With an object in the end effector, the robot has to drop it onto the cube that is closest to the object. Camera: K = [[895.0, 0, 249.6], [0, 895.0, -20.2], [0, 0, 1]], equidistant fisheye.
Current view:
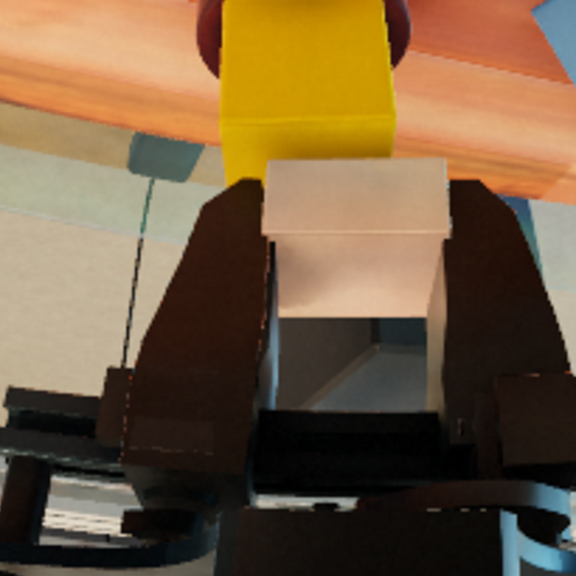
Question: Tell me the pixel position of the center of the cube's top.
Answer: (308, 171)
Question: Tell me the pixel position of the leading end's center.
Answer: (356, 206)
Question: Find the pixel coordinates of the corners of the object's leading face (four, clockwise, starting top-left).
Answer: (266, 157), (445, 155), (433, 248), (278, 249)
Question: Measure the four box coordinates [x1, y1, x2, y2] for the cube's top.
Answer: [216, 118, 399, 215]
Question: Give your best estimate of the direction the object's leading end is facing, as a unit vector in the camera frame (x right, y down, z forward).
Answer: [0.07, -0.67, 0.74]
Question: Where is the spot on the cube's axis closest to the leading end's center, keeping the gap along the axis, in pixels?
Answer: (308, 194)
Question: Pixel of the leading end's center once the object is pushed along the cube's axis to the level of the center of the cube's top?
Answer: (354, 184)
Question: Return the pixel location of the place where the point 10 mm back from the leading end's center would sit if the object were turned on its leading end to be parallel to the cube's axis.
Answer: (360, 258)
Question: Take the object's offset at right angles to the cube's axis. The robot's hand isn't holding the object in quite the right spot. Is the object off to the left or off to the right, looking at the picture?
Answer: It's off to the right.
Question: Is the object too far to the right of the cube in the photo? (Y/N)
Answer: Y
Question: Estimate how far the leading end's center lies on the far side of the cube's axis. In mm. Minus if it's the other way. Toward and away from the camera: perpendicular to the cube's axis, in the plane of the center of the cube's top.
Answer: 5
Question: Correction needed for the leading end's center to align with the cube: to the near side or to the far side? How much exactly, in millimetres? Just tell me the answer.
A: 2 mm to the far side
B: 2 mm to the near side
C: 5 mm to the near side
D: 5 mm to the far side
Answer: C
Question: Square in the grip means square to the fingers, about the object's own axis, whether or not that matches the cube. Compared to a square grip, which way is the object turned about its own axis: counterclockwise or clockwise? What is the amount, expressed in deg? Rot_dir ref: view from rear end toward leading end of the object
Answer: Counterclockwise, 2°
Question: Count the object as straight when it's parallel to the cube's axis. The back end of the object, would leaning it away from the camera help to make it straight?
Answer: Yes
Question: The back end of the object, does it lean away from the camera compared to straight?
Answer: No
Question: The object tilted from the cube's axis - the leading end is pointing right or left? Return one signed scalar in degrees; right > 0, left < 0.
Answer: 4
